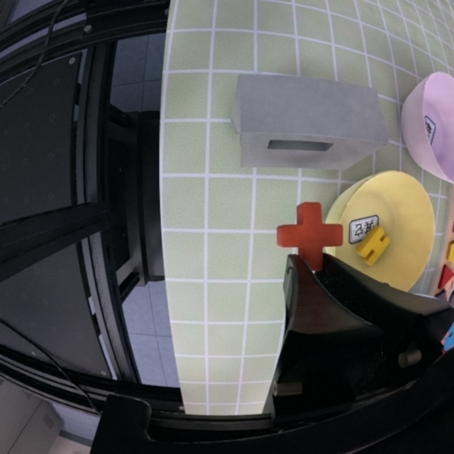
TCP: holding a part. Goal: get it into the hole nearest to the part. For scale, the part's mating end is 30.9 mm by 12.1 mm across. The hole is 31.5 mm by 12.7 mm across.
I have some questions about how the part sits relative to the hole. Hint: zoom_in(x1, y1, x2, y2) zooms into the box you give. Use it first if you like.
zoom_in(220, 110, 400, 290)
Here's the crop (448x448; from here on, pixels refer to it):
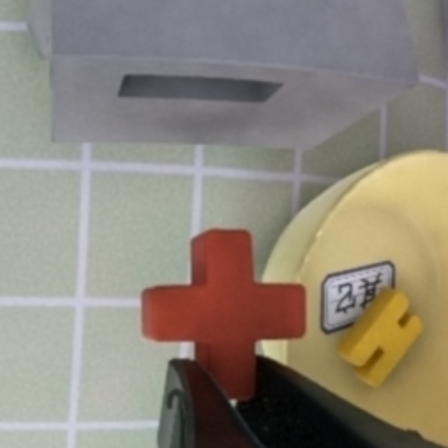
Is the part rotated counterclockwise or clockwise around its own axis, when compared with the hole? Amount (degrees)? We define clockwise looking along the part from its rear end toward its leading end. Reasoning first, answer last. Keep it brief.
Across its leading end, its midline runs from (196,231) to (241,231)
Matched to the hole, that would run from (196,232) to (242,231)
So it's rolled about 2° clockwise
So: clockwise, 2°
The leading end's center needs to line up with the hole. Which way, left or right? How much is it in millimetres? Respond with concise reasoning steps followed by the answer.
Leading end at (219,231), hole at (199,88)
Gap along the axis ≈ 27.1 mm
Pushed straight in, it lands at (211,104)
Its miss has a component of 10.3 px right
Scale that way ≈ 4.88 px/mm
Offset = 10.3 / 4.88 = 2.1 mm
So: left, 2.1 mm
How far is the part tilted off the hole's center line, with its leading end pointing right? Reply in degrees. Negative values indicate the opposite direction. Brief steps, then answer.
Leading end at (219,231)
30 mm back along its center line: (223,381)
If it were straight, that would be at (220,381)
The difference has a component of 3.2 px right
At about 4.88 px/mm, that's 3.2 / 4.88 = 0.7 mm
Its rear end leans asin(0.7 / 30) = 1° that way, so its leading end points left
So: -1
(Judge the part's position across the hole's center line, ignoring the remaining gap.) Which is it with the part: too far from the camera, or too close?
Too far from the camera, 9.5 mm.
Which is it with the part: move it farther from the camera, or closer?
Move it closer to the camera, 9.5 mm.
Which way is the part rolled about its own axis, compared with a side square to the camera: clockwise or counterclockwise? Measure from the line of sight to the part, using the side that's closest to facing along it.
clockwise
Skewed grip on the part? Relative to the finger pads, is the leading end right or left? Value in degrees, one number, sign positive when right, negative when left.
-1
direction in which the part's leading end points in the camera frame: [-0.02, -1.00, 0.04]
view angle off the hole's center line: 69°
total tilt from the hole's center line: 1°
